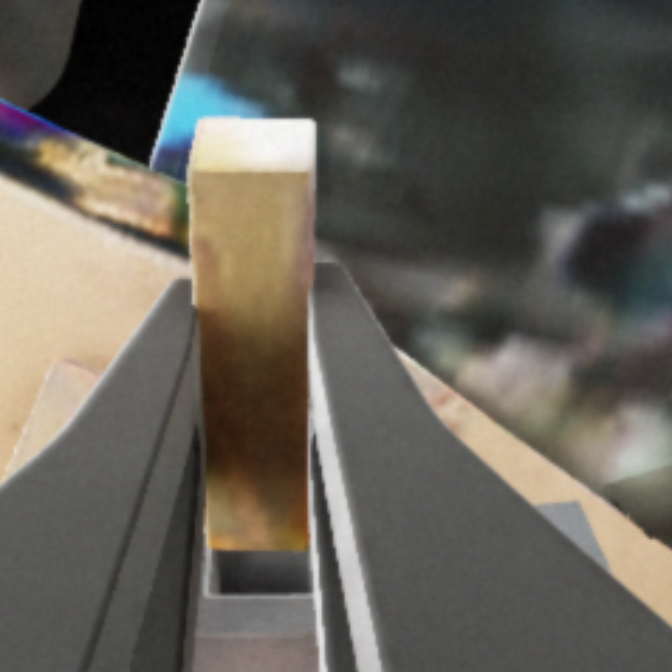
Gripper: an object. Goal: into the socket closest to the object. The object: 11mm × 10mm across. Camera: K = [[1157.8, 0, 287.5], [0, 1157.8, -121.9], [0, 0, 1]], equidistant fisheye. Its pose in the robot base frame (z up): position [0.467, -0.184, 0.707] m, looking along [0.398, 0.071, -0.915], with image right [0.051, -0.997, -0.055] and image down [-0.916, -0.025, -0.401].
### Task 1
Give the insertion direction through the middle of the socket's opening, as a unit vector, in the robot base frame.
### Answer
[-0.90, -0.03, -0.44]
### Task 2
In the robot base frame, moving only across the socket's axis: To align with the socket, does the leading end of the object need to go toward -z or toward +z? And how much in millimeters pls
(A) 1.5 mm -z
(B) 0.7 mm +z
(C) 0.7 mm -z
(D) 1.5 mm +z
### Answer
A
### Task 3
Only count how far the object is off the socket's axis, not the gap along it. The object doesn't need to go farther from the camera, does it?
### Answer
Yes, it does.
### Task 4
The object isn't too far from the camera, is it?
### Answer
No, it isn't.
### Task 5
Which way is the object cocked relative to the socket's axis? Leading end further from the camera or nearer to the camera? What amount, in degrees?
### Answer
further, 12°
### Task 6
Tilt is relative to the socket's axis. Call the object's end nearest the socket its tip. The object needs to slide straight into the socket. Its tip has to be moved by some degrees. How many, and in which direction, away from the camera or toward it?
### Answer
12 degrees, toward the camera.
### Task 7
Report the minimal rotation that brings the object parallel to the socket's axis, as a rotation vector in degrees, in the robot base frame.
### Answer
[-1, 12, 1]
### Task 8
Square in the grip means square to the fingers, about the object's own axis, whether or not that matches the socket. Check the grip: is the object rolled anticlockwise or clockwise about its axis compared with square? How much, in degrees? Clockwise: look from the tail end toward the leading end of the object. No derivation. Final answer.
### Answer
clockwise, 2°
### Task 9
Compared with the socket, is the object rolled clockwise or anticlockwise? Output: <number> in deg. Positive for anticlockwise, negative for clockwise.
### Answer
-2
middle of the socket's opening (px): x=263, y=567
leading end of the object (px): x=260, y=520
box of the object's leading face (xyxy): [206, 488, 310, 553]
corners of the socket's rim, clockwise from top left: x=212, y=541, x=313, y=540, x=317, y=594, x=208, y=595
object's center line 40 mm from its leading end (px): x=254, y=218
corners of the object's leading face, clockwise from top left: x=213, y=488, x=310, y=490, x=309, y=553, x=206, y=550
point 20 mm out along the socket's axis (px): x=259, y=421
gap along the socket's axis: 7.9 mm
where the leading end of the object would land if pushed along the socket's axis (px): x=261, y=575
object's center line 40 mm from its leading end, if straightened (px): x=252, y=184
